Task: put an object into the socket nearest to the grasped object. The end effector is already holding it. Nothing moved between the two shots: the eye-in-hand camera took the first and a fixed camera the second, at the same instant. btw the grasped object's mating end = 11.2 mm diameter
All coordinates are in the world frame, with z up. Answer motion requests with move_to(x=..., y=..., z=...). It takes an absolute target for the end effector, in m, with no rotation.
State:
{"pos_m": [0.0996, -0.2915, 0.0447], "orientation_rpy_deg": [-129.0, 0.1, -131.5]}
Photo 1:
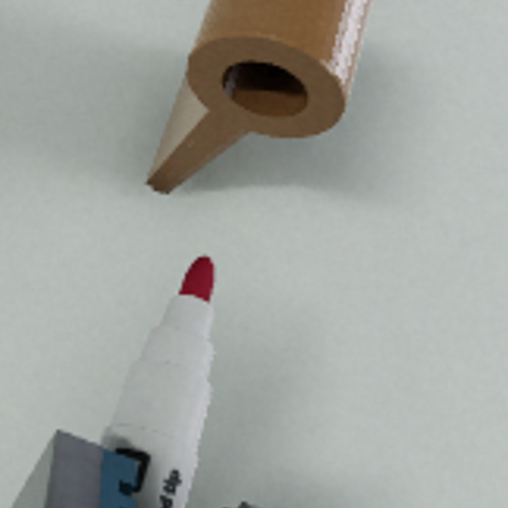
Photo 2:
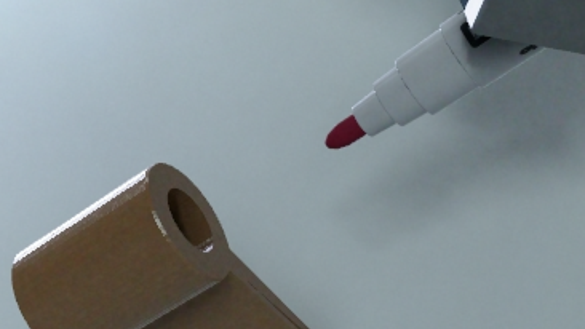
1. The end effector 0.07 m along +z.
move_to(x=0.0996, y=-0.2915, z=0.1147)
